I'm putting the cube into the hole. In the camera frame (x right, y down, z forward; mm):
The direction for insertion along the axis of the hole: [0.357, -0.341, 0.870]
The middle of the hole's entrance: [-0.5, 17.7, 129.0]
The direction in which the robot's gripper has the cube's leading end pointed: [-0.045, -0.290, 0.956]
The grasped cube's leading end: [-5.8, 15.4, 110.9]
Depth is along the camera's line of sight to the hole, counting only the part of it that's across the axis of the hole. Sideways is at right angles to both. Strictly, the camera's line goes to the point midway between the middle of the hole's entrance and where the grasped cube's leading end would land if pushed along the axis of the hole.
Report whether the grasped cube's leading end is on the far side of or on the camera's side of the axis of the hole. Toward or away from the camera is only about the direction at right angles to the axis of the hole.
Camera's side
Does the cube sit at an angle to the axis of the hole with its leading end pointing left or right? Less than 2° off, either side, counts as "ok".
Left
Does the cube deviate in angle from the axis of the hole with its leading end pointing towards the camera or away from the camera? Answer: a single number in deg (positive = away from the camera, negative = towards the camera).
18
